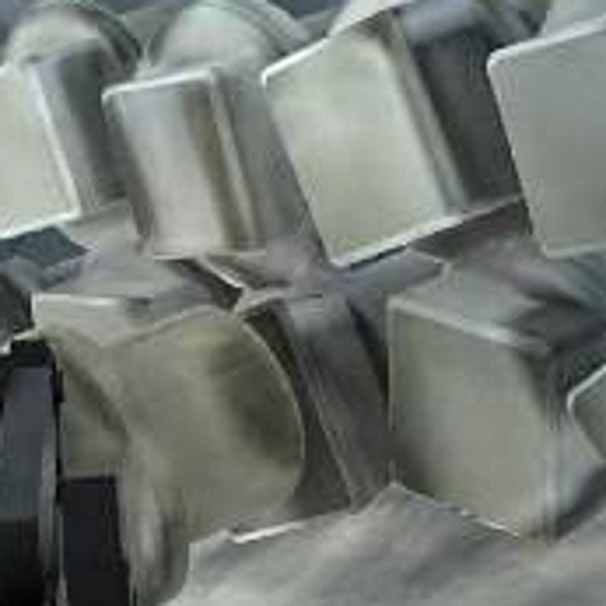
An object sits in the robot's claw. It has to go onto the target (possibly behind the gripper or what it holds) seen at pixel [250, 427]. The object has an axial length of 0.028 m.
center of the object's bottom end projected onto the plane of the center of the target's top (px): (260, 394)
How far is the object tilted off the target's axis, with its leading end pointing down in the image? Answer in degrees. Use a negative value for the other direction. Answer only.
-0.7
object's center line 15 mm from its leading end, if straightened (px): (122, 454)
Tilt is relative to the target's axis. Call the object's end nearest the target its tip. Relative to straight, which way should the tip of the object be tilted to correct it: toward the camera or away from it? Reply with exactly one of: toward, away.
away
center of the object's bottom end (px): (245, 400)
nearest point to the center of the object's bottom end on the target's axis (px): (235, 434)
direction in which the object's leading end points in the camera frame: [0.82, -0.37, 0.44]
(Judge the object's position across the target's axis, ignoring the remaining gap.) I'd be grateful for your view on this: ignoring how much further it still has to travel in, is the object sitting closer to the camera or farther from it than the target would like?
closer
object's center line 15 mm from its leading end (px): (109, 462)
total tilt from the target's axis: 9.7°
